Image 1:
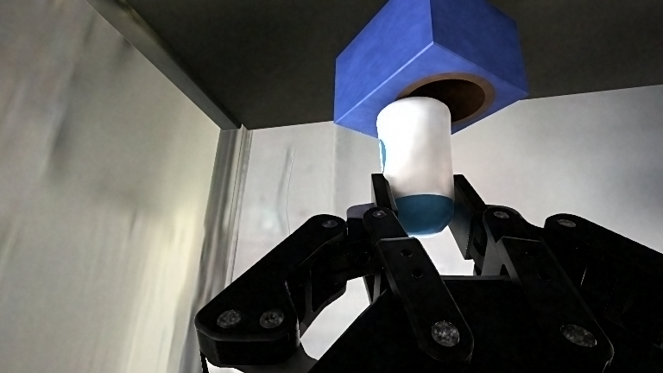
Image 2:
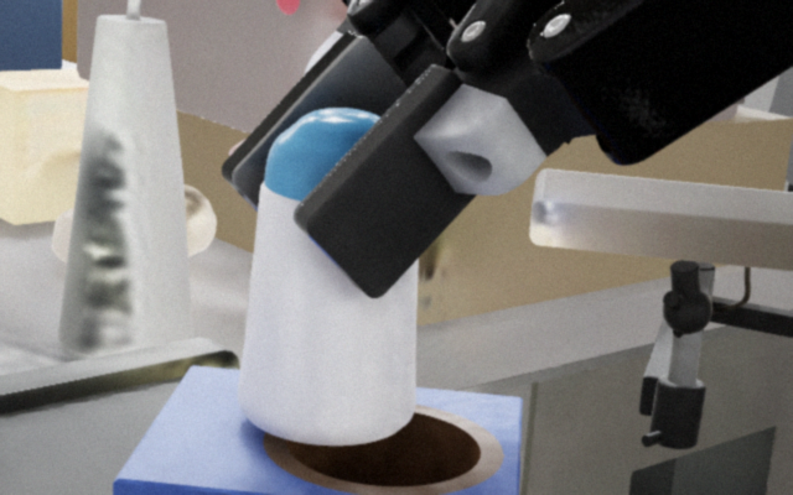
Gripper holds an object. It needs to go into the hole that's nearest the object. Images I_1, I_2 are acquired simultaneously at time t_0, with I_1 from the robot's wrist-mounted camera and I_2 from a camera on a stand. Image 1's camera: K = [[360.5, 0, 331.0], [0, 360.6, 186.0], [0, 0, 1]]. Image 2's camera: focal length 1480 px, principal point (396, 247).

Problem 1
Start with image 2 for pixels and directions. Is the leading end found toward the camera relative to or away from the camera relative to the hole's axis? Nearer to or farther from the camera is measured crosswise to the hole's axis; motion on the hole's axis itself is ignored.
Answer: Away

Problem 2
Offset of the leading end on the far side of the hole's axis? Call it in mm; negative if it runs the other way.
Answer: 8.7

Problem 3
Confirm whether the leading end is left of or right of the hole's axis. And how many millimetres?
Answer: Left, 11.4 mm

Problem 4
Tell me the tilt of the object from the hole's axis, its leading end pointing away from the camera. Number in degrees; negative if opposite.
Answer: 1

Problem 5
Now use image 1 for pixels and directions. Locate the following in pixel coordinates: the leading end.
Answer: (412, 114)

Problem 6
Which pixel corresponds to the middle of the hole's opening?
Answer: (442, 103)

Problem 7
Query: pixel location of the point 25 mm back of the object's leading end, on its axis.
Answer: (416, 161)

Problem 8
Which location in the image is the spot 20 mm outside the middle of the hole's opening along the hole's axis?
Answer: (446, 142)

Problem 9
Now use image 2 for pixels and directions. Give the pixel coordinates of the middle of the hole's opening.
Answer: (383, 445)

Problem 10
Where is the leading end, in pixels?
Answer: (325, 414)

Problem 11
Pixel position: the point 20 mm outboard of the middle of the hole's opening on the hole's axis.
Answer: (390, 345)

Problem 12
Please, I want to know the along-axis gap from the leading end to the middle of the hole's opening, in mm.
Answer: 2.0 mm

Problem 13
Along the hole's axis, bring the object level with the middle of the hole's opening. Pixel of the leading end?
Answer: (325, 423)

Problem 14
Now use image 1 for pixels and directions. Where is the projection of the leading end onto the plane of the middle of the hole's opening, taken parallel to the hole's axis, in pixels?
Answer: (412, 110)
